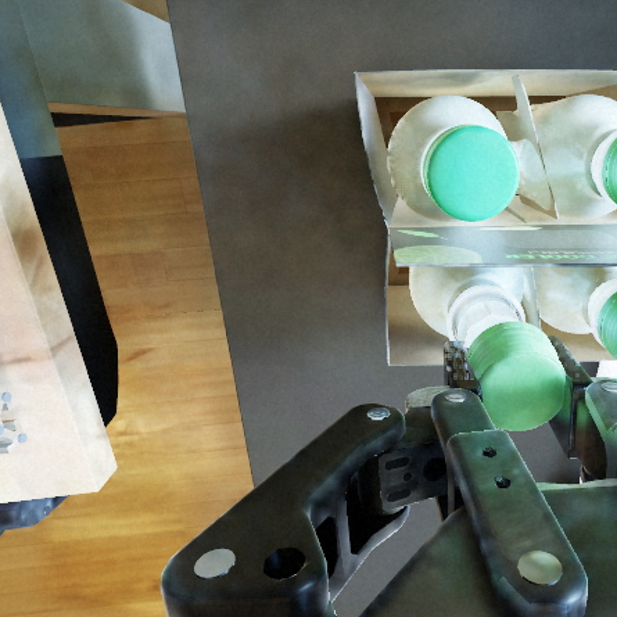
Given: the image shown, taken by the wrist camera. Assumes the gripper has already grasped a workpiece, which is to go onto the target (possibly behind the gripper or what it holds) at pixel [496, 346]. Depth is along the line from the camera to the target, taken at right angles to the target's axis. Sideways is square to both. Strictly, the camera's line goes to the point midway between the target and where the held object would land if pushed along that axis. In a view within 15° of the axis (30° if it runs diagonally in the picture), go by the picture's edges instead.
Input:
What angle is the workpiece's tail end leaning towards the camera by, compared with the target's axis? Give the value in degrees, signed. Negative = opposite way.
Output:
-6
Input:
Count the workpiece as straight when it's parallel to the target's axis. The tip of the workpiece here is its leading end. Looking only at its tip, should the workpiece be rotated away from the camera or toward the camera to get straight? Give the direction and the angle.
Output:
Away from the camera, 6°
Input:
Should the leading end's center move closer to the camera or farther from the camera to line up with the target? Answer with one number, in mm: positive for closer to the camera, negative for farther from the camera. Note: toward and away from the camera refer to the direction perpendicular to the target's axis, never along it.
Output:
3.2
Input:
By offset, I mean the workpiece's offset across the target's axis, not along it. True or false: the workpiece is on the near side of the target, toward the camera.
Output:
False
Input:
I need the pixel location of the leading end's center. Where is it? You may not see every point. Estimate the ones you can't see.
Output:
(509,360)
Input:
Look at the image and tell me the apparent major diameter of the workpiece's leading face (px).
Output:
89 px
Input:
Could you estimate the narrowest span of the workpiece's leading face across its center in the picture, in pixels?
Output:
75 px
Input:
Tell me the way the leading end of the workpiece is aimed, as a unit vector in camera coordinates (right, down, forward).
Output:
[-0.07, -0.41, 0.91]
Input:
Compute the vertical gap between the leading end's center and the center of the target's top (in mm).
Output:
6.2 mm
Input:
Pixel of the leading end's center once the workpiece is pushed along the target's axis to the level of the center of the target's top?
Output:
(505,352)
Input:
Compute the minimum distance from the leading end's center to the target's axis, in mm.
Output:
3.6 mm
